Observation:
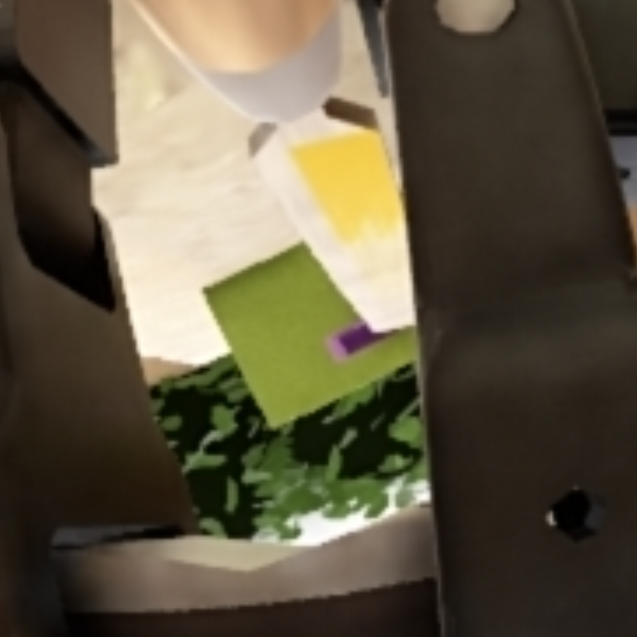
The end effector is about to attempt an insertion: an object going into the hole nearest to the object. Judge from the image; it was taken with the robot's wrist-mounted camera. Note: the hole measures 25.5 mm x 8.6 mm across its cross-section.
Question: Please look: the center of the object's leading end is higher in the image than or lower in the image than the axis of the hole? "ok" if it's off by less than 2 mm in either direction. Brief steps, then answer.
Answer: Leading end at (403, 320), hole at (367, 331)
Gap along the axis ≈ 0.9 mm
Pushed straight in, it lands at (403, 320)
Its miss has a component of 10.0 px toward the top of the picture
Scale that way ≈ 2.7 px/mm
Offset = 10.0 / 2.7 = 3.7 mm
Final answer: Higher

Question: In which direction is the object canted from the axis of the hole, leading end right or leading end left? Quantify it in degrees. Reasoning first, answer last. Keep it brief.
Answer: Leading end at (403, 320)
50 mm back along its center line: (388, 290)
If it were straight, that would be at (398, 318)
The difference has a component of 9.0 px left
At about 3.44 px/mm, that's 9.0 / 3.44 = 2.6 mm
Its tail end leans asin(2.6 / 50) = 3° that way, so its leading end points right
Final answer: 3° right

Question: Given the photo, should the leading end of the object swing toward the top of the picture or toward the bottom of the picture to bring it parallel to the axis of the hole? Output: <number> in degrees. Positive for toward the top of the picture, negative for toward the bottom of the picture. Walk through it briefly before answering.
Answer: Leading end at (403, 320)
50 mm back along its center line: (388, 290)
If it were straight, that would be at (398, 318)
The difference has a component of 28.7 px toward the top of the picture
At about 3.25 px/mm, that's 28.7 / 3.25 = 8.8 mm
Its tail end leans asin(8.8 / 50) = 10° that way, so its leading end points toward the bottom of the picture
Final answer: 10

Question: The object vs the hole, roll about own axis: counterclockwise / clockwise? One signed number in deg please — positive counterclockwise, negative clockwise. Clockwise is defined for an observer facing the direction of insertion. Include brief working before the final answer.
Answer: Across its leading end, its midline runs from (373, 326) to (432, 313)
Matched to the hole, that would run from (376, 334) to (429, 305)
So it's rolled about 16° clockwise
Final answer: -16
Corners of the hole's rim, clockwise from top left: (329, 338), (394, 304), (405, 325), (341, 358)
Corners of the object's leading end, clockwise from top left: (372, 320), (431, 307), (434, 319), (375, 333)
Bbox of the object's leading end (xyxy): [372, 307, 434, 333]
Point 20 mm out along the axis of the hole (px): (363, 332)
